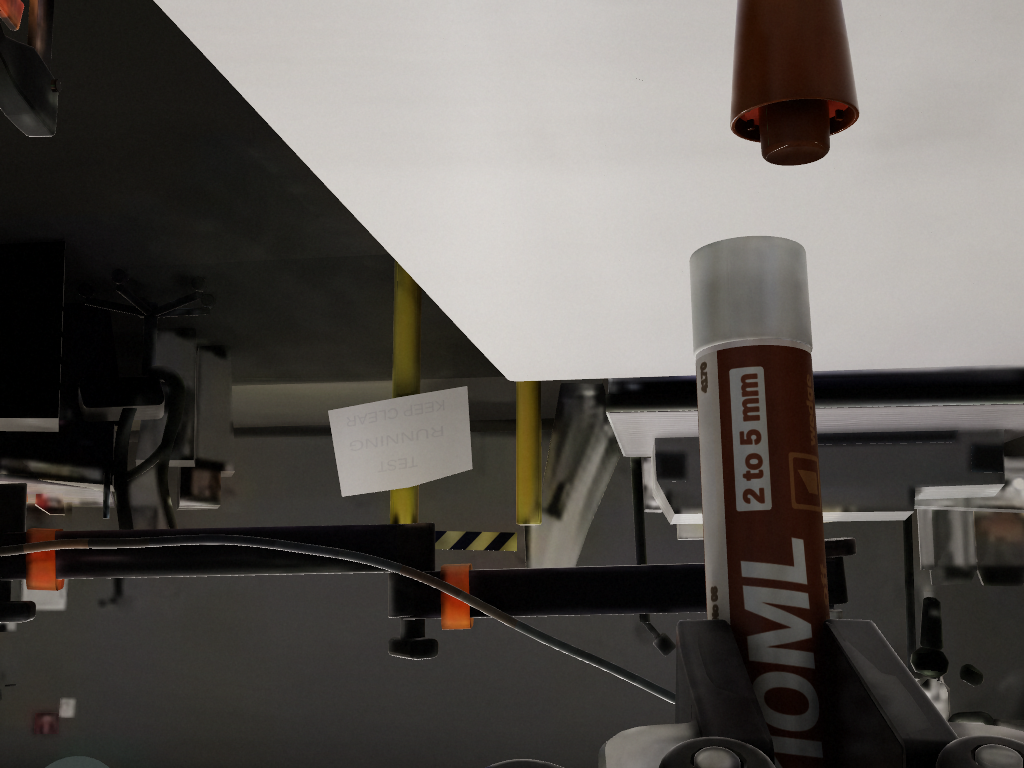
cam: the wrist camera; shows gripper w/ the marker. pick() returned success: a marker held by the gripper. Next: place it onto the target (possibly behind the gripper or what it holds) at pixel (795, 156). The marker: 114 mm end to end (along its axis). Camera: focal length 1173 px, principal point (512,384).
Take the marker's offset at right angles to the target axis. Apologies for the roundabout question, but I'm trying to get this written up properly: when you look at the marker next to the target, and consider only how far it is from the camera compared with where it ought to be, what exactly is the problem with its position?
It's too far from the camera
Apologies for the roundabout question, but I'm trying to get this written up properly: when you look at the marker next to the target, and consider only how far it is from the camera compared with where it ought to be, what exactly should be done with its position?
Move it closer to the camera
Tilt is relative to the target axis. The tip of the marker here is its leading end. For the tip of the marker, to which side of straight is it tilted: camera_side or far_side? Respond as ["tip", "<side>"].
["tip", "far_side"]
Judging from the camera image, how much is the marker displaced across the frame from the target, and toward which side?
8 mm toward the left
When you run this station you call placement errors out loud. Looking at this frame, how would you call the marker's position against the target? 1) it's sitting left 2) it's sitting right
1
